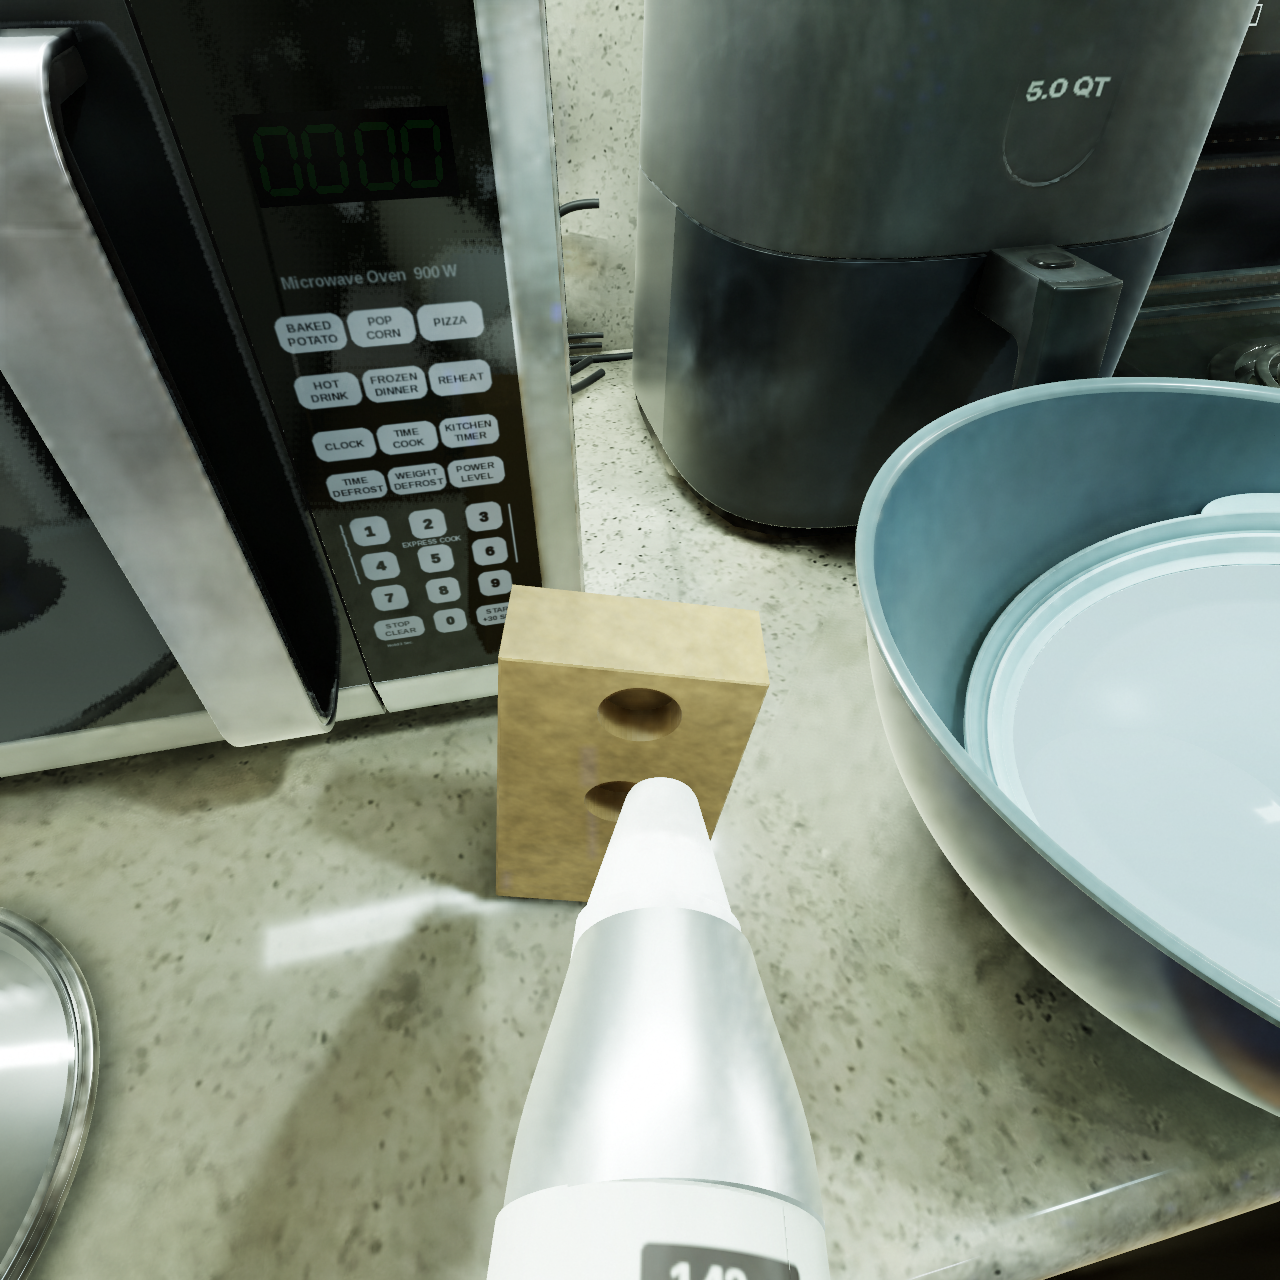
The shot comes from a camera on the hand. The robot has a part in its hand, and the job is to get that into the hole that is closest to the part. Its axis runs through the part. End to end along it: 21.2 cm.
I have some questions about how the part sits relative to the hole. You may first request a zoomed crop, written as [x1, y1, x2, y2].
[380, 570, 980, 1170]
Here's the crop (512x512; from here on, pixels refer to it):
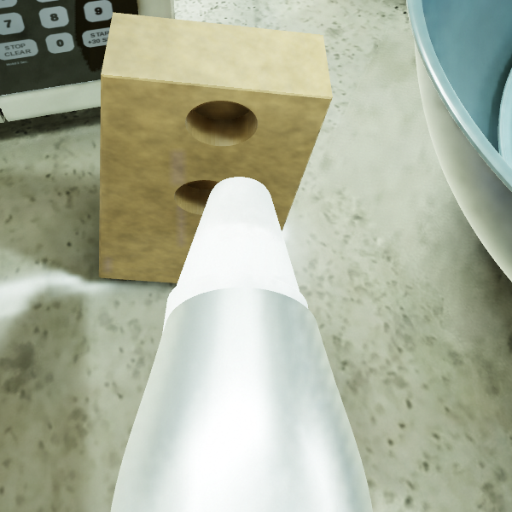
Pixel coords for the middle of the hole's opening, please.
(221, 124)
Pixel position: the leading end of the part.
(240, 191)
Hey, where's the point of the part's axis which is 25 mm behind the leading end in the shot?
(239, 262)
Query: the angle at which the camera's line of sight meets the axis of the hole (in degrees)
50
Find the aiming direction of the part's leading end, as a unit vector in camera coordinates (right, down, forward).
[0.04, -0.62, 0.78]
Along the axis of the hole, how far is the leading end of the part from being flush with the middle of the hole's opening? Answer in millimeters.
23 mm
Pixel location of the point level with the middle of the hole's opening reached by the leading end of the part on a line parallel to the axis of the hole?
(239, 131)
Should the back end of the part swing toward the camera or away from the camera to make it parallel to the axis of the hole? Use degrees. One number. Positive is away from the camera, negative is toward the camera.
6
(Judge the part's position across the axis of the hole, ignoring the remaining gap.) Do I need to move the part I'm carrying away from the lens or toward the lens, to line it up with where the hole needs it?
I need to move it toward the lens.
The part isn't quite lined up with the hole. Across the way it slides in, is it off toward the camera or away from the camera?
away
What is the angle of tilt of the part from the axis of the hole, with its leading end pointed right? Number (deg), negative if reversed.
2
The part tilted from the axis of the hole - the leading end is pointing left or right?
Right
